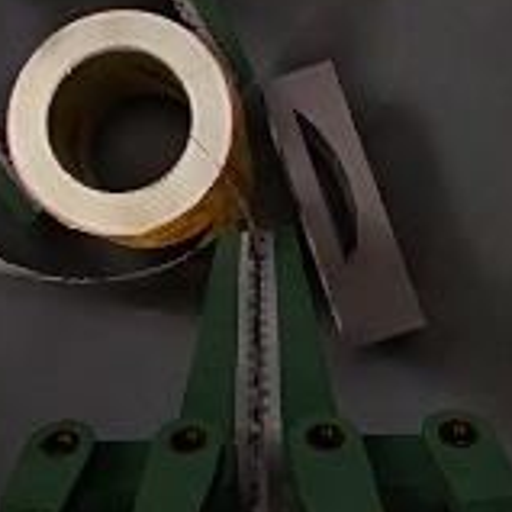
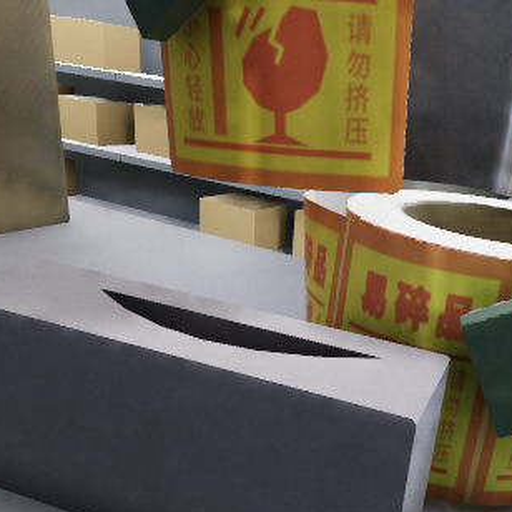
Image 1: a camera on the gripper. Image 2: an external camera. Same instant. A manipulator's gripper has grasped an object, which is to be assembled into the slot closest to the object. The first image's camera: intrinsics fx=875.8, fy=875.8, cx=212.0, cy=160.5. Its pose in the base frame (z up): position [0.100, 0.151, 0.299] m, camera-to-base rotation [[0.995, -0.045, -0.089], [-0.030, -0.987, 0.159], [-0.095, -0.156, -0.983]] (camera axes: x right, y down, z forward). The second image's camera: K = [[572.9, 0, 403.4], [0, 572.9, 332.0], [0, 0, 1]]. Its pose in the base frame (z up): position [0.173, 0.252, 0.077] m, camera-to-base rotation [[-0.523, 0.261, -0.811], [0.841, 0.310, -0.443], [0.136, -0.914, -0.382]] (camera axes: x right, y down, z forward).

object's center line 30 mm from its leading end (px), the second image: [268, 15]
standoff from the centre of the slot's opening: 19.4 mm
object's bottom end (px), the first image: [244, 233]
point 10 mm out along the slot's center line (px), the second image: [220, 272]
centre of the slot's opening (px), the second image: [219, 330]
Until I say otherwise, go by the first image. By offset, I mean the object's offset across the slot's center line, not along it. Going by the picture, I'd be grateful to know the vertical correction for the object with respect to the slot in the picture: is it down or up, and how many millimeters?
Up, 15.8 mm
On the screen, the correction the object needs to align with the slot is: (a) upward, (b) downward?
(a) upward
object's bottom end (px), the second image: [272, 184]
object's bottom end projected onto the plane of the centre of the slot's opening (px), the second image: [267, 276]
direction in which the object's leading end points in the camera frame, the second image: [-0.06, 0.93, 0.36]
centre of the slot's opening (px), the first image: [334, 184]
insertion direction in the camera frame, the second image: [-0.14, 0.91, 0.38]
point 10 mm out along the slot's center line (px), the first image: [336, 179]
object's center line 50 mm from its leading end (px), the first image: [235, 233]
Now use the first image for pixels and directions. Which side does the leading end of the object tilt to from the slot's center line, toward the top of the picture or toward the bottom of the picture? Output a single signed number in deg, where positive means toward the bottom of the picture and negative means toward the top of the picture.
-4
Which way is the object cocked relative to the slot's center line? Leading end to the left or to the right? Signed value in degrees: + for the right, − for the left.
-1
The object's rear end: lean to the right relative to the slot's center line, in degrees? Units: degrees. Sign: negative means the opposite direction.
1
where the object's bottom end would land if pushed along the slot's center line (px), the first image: [247, 238]
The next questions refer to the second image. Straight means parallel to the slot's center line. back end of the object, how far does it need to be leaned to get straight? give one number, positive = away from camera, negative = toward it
-2°
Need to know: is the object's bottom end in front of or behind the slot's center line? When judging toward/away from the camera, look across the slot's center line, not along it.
behind
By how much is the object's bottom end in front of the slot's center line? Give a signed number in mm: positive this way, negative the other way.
-29.4
